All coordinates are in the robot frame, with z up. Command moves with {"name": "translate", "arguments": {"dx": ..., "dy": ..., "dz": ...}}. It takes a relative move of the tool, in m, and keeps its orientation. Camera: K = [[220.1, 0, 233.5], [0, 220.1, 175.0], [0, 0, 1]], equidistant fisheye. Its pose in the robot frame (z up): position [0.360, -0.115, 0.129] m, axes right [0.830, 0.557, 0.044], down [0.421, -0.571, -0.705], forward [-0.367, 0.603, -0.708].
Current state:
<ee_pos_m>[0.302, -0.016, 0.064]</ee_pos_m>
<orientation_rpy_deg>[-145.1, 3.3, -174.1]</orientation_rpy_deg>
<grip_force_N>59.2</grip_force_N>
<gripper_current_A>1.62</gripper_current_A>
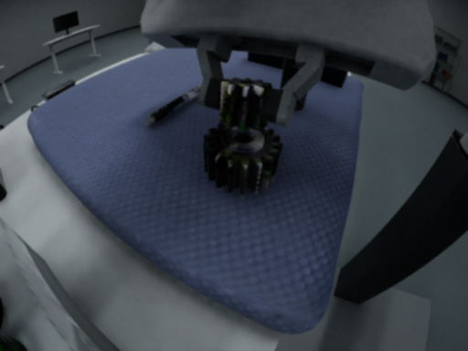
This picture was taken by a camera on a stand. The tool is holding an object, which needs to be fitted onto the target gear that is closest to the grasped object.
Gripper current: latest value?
1.62 A
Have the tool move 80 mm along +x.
{"name": "translate", "arguments": {"dx": 0.080, "dy": 0.000, "dz": 0.000}}
